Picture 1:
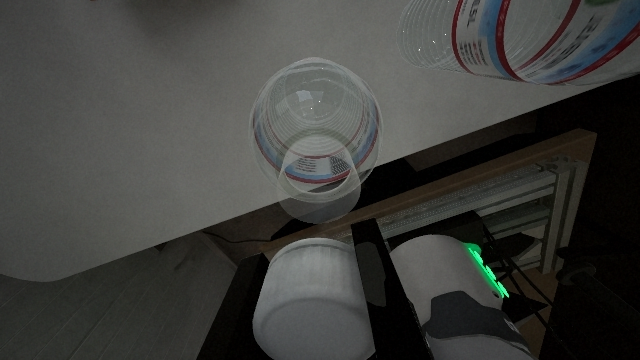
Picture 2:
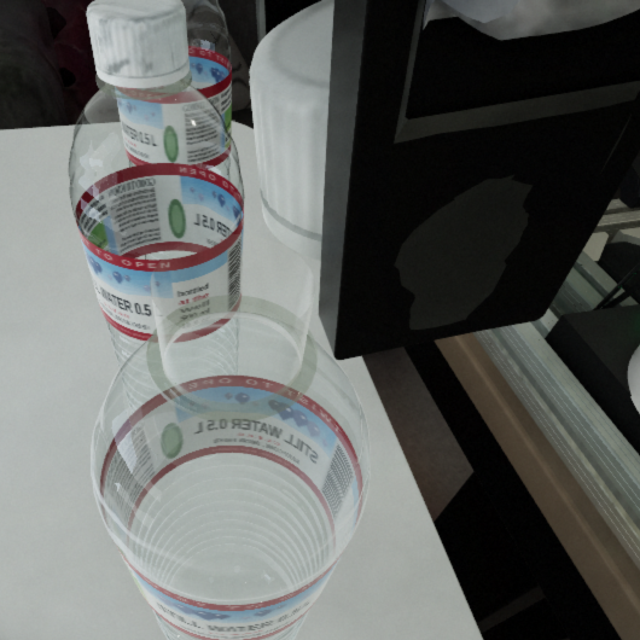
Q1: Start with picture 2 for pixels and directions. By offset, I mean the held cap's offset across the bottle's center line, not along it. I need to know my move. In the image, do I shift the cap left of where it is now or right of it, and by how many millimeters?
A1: Left of it, 17.8 mm
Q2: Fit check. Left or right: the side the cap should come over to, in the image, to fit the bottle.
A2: Left
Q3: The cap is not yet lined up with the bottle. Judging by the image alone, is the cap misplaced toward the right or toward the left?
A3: Toward the right
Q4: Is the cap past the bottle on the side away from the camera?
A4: No
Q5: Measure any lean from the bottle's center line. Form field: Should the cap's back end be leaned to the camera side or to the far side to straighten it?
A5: The back end should be leaned 2° to the far side.
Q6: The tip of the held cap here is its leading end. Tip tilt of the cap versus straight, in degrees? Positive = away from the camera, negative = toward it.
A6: +2°
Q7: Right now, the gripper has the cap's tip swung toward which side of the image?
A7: Right
